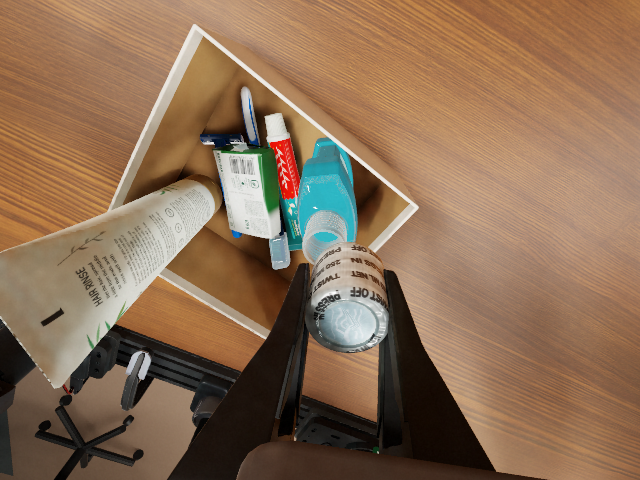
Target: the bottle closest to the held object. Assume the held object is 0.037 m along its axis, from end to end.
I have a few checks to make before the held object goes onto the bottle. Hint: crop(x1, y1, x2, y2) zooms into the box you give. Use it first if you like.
crop(250, 210, 420, 380)
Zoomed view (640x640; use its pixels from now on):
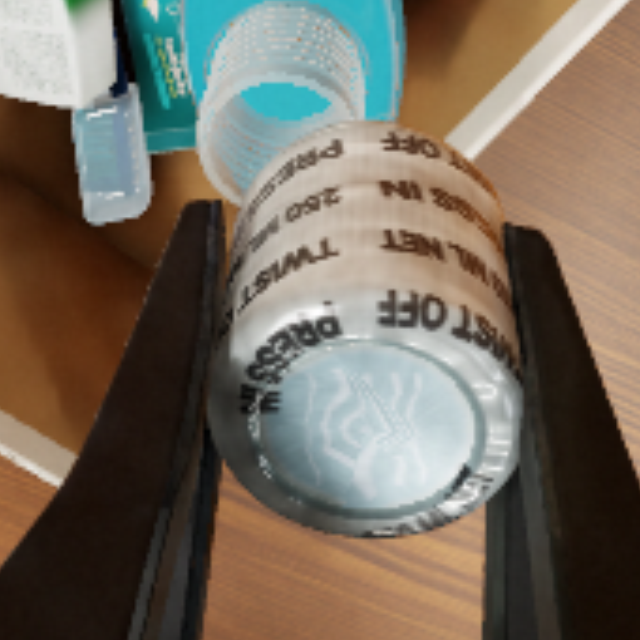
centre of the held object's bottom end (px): [369, 224]
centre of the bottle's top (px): [278, 147]
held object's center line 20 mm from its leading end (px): [367, 324]
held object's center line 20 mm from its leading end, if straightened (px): [372, 323]
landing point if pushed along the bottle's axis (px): [367, 138]
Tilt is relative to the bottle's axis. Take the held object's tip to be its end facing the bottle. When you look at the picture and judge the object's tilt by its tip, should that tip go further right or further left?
The tip should go further left.
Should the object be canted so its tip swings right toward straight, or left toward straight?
Left
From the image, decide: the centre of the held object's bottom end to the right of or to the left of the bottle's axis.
right
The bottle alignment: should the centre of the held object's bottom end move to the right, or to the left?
left
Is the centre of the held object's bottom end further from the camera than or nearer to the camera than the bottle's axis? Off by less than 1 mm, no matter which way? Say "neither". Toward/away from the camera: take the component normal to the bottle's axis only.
nearer
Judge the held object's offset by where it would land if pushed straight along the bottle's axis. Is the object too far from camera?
No
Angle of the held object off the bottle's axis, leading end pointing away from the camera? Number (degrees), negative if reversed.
0
